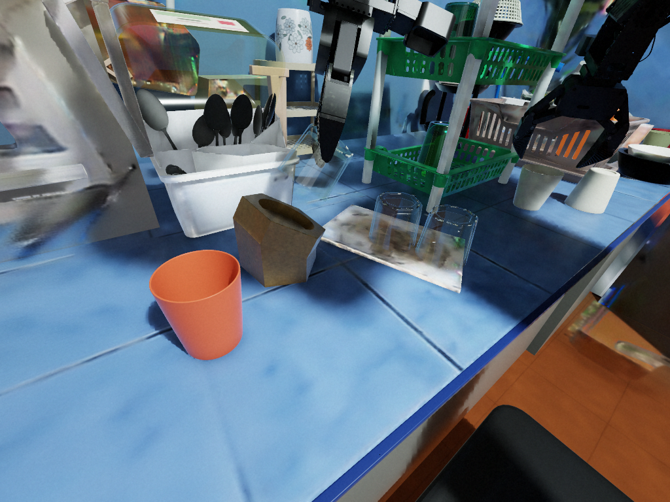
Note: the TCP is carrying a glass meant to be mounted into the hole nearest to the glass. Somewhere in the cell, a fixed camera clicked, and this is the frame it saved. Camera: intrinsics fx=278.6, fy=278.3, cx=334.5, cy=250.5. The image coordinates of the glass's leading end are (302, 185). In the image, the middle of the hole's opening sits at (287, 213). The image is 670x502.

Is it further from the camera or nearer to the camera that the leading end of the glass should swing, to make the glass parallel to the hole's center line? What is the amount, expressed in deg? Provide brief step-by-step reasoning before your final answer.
If it were straight, the glass would be seen about 81° from end-on
It's seen about 92° from end-on
Its tail end leans 92 - 81 = 11° further from the camera, so its leading end points nearer to the camera
=> Further, 11°

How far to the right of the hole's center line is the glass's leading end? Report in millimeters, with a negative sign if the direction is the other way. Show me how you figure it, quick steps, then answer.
Leading end at (302, 185), hole at (287, 213)
Gap along the axis ≈ 39.1 mm
Pushed straight in, it lands at (289, 211)
Its miss has a component of 0.6 px to the right
Scale that way ≈ 0.77 px/mm
Offset = 0.6 / 0.77 = 0.8 mm
=> 0.8

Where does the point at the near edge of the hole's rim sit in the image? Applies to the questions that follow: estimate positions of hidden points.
(283, 221)

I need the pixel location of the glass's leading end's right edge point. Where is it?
(325, 201)

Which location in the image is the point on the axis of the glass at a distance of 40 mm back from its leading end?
(319, 159)

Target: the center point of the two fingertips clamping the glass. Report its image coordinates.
(317, 175)

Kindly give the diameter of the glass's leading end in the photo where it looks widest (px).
58 px

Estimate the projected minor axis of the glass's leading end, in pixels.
2 px

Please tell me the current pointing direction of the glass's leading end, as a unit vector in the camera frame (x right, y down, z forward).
[-0.57, 0.82, 0.09]

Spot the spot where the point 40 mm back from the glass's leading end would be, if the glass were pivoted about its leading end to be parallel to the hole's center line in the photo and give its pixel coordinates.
(316, 157)
